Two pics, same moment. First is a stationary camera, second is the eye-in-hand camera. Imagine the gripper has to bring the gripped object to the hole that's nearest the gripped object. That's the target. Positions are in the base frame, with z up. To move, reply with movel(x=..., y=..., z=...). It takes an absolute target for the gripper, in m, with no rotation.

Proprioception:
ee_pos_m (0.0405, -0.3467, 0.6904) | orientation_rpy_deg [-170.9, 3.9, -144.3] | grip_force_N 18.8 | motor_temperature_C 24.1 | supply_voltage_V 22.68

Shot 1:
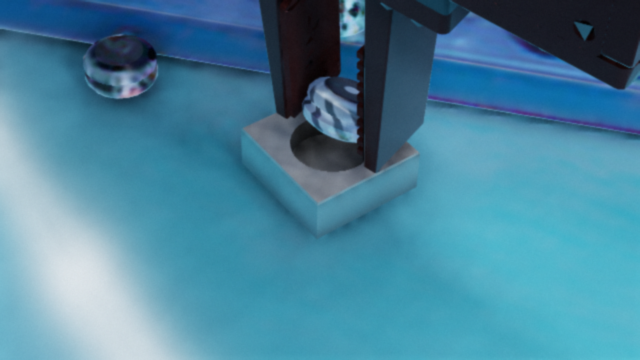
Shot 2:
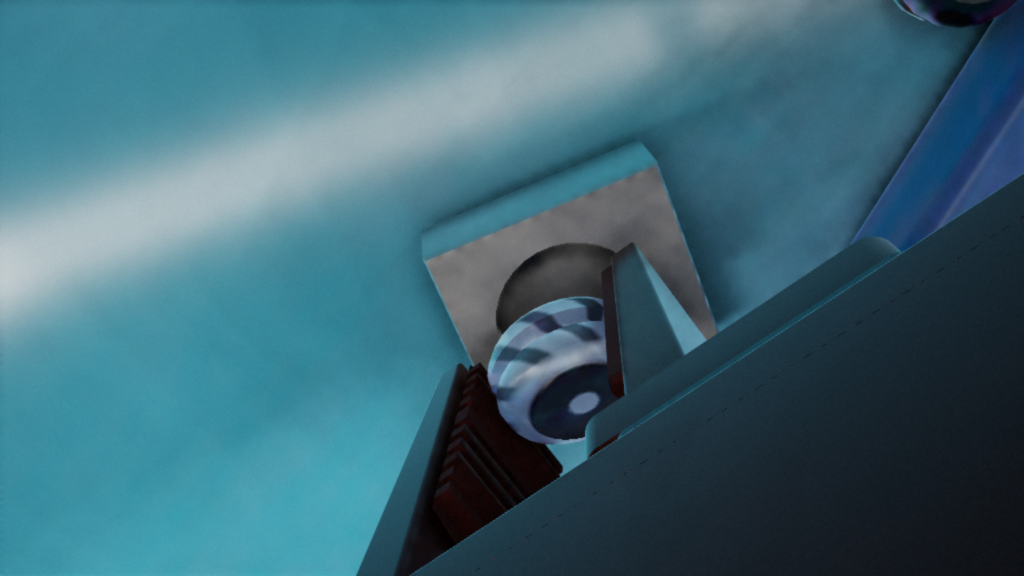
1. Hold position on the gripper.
movel(x=0.0405, y=-0.3467, z=0.6904)

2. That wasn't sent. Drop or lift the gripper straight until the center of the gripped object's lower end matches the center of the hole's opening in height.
movel(x=0.0405, y=-0.3467, z=0.6820)
